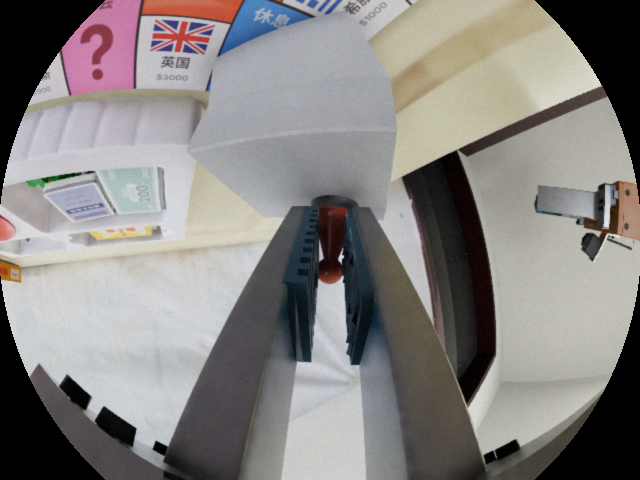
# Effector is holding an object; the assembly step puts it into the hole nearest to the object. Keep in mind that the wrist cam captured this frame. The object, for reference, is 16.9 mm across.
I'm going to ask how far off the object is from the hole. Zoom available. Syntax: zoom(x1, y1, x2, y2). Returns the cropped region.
zoom(240, 170, 380, 310)
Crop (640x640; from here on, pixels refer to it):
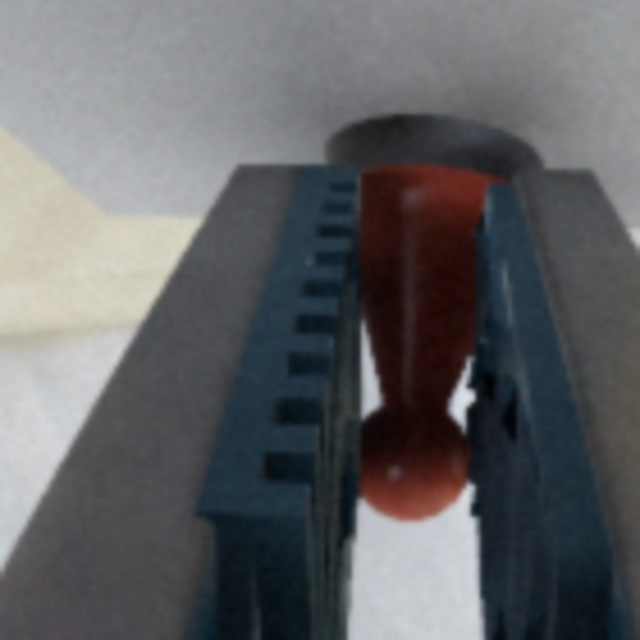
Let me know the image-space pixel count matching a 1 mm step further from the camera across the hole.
4.7
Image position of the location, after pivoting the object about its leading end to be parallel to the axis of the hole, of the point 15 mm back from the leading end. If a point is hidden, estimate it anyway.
(417, 375)
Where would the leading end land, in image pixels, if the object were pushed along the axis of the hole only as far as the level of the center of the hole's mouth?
(437, 154)
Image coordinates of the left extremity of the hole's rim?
(323, 154)
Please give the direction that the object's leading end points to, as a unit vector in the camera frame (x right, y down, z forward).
[0.10, -0.98, 0.15]
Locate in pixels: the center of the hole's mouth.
(433, 163)
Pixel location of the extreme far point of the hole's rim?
(430, 203)
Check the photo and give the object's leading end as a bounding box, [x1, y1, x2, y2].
[330, 162, 537, 222]
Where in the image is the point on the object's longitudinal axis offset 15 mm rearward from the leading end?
(417, 378)
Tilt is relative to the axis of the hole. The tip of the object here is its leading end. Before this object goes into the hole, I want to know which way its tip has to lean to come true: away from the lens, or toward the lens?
Away from the lens
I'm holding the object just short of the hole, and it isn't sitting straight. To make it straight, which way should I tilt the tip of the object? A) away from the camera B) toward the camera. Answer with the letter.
A
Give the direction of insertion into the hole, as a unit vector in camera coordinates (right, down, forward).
[0.10, -0.96, 0.25]
